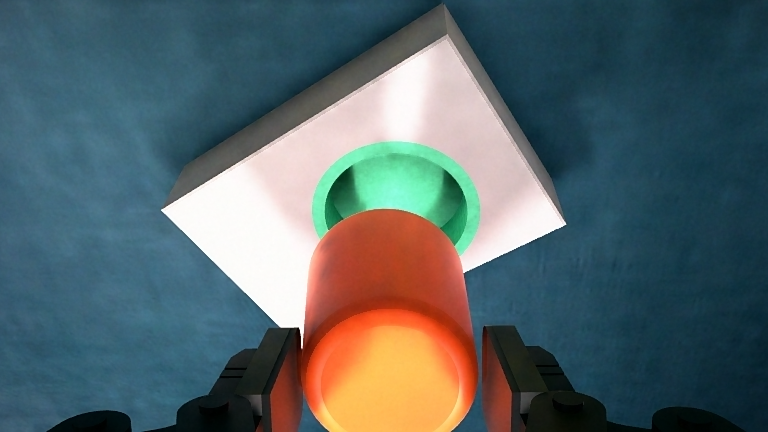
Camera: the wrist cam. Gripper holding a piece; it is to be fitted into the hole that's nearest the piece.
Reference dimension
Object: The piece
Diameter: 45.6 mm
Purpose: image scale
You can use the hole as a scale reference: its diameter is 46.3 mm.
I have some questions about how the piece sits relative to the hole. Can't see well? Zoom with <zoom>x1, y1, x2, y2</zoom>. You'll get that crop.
<zoom>200, 2, 630, 432</zoom>
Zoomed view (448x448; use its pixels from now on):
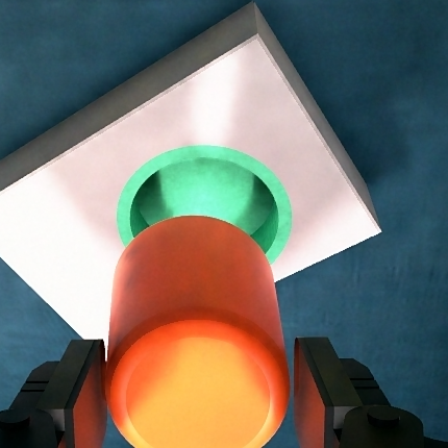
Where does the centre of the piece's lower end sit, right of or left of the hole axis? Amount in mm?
Left, 2.4 mm
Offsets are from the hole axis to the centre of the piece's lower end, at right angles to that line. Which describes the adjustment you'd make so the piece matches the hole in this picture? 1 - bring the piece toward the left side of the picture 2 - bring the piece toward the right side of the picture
2
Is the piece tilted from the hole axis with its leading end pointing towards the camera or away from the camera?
Away
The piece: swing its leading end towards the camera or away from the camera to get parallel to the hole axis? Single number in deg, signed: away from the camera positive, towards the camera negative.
-15
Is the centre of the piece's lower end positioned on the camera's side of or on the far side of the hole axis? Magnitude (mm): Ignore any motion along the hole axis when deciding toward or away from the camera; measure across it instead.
Far side, 4.0 mm
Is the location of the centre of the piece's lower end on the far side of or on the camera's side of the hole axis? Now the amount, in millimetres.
Far side, 4.0 mm
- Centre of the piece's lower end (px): [193, 290]
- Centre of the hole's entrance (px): [204, 222]
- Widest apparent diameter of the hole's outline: 149 px
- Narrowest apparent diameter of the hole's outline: 122 px
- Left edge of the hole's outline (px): [129, 219]
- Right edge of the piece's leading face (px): [274, 293]
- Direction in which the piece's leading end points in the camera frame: [0.01, -0.34, 0.94]
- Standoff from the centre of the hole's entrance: 28.3 mm
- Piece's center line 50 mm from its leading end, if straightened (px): [187, 436]
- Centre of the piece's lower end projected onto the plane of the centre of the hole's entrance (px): [195, 232]
